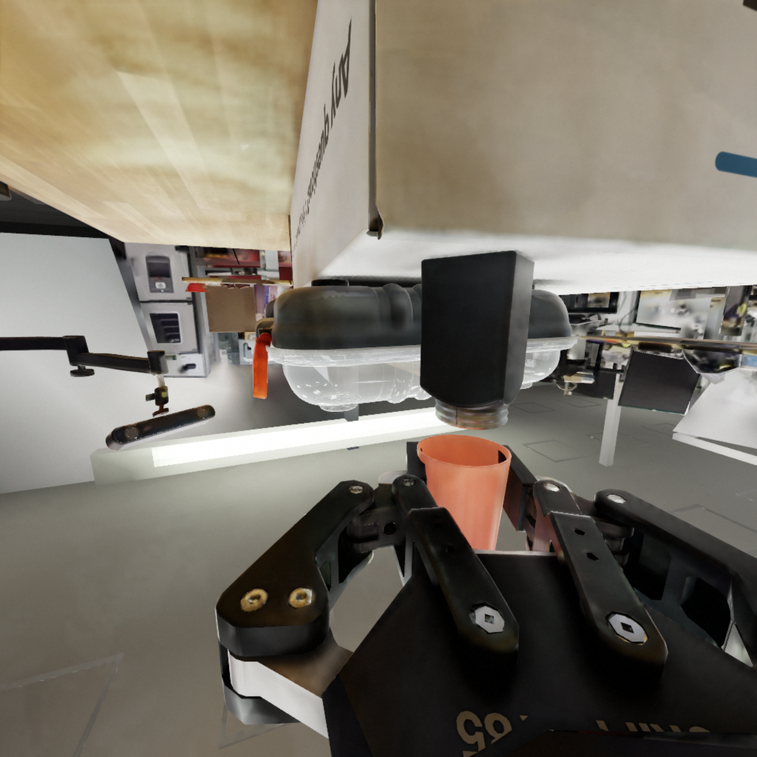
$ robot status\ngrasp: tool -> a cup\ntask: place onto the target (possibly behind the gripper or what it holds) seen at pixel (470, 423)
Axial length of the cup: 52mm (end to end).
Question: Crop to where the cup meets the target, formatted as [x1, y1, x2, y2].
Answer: [380, 390, 550, 560]
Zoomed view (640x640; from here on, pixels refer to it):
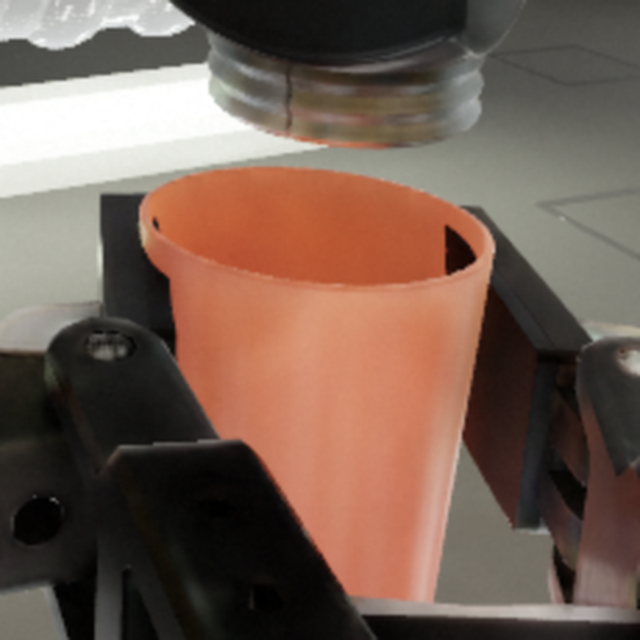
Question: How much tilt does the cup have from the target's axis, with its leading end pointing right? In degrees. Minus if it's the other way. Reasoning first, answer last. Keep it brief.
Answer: Leading end at (311, 215)
30 mm back along its center line: (302, 453)
If it were straight, that would be at (299, 443)
The difference has a component of 3.9 px right
At about 8.52 px/mm, that's 3.9 / 8.52 = 0.5 mm
Its tail end leans asin(0.5 / 30) = 1° that way, so its leading end points left
Answer: -1
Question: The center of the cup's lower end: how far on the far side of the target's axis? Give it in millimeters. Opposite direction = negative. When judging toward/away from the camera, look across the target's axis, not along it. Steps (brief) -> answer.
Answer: Leading end at (311, 215), target at (341, 124)
Gap along the axis ≈ 10.7 mm
Pushed straight on, it lands at (316, 129)
Its miss has a component of 6.9 px to the near side
Scale that way ≈ 2.79 px/mm
Offset = 6.9 / 2.79 = 2.5 mm
Answer: -2.5
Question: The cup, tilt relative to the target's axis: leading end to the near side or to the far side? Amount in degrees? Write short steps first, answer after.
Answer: Leading end at (311, 215)
30 mm back along its center line: (302, 453)
If it were straight, that would be at (299, 443)
The difference has a component of 10.2 px to the near side
At about 4.71 px/mm, that's 10.2 / 4.71 = 2.2 mm
Its tail end leans asin(2.2 / 30) = 4° that way, so its leading end points to the far side
Answer: far side, 4 deg
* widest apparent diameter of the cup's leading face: 356 px
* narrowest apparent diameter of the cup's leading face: 115 px
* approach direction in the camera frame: [0.00, -0.98, -0.20]
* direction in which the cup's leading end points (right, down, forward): [0.00, -0.99, -0.13]
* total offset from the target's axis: 3.8 mm
